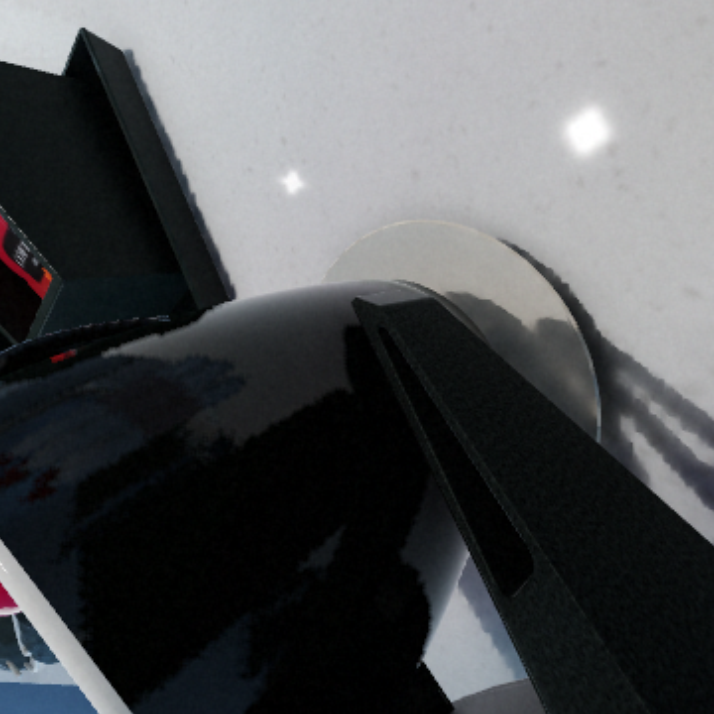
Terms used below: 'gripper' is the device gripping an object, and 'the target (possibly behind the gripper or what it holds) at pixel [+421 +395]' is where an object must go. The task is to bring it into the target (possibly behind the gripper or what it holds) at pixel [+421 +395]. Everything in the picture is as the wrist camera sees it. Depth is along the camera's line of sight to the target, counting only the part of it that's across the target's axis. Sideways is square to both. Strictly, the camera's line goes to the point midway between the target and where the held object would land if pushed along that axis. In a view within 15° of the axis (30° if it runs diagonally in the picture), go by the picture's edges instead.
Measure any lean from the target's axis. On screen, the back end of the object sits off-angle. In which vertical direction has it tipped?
Down
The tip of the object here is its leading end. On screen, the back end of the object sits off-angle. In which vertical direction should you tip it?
Up
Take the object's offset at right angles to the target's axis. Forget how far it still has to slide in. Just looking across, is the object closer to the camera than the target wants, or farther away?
closer
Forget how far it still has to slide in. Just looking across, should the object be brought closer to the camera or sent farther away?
farther away
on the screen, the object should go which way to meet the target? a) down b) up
a
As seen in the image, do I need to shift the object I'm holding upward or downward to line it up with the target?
downward
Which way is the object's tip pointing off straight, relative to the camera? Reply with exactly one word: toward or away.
toward
